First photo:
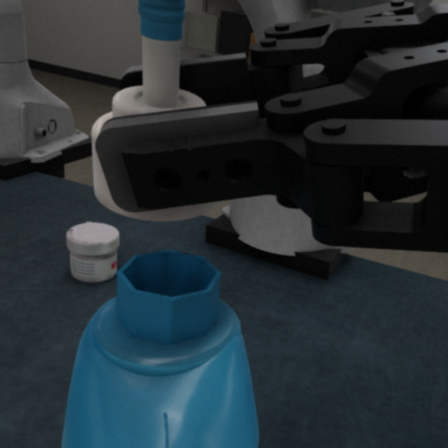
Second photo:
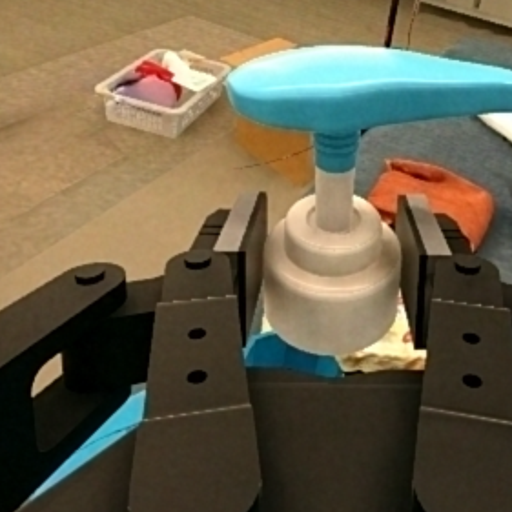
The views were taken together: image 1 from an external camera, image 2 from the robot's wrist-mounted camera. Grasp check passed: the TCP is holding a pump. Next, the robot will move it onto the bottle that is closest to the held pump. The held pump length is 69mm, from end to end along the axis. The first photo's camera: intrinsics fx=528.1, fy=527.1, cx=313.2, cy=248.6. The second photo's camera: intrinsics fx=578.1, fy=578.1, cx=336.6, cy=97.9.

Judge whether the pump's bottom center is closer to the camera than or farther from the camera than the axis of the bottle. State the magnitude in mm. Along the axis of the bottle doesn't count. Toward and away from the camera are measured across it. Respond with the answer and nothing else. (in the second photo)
Farther, 5 mm
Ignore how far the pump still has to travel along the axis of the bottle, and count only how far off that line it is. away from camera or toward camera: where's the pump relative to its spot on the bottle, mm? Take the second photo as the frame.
away from camera, 5 mm
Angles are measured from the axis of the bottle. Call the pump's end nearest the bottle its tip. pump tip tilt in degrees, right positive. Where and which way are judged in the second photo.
7
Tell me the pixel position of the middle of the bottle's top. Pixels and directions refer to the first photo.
x=170, y=272
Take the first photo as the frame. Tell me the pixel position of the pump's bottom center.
x=160, y=189
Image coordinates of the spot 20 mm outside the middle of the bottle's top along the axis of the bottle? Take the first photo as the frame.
x=173, y=210
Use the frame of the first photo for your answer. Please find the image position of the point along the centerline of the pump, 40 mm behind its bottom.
x=161, y=48
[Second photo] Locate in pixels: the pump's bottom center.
x=330, y=300
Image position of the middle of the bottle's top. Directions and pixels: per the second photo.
x=289, y=369
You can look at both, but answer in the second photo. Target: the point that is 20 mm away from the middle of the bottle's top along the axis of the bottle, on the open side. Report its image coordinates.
x=298, y=317
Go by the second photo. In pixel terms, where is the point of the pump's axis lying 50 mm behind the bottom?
x=336, y=136
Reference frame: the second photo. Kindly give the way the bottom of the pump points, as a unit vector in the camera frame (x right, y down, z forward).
[-0.03, 0.90, 0.43]
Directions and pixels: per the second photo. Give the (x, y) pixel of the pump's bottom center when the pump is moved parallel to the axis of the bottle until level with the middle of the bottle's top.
x=318, y=359
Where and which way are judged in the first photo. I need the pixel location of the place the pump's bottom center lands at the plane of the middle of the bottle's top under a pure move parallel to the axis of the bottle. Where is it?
x=157, y=258
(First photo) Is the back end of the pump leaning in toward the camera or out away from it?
toward
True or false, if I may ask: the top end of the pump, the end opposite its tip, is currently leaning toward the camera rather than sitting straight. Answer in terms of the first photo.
True
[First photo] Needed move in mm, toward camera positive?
8 mm
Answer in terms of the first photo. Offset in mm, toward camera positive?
-8 mm
